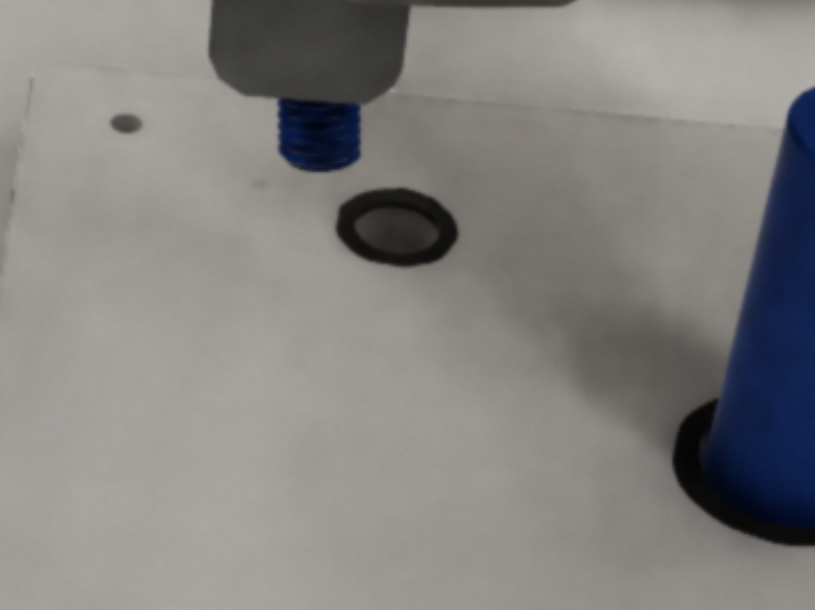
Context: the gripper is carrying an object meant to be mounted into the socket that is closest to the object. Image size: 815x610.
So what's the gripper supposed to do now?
Swing the object's rear end 7 degrees to the right and 7 degrees toward the viewer, pivoting on its leading end. Shift the object 8.8 mm to the right and 2.6 mm away from the viewer. Then push it straight in.
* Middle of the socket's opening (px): (397, 226)
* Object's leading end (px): (319, 153)
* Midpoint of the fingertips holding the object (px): (303, 15)
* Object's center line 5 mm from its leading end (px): (318, 109)
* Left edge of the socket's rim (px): (354, 221)
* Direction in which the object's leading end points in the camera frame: [0.01, 0.87, 0.50]
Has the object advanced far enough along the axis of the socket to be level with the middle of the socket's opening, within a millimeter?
No
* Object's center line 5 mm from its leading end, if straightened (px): (324, 113)
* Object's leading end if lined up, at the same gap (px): (407, 149)
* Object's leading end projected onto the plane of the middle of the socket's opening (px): (310, 231)
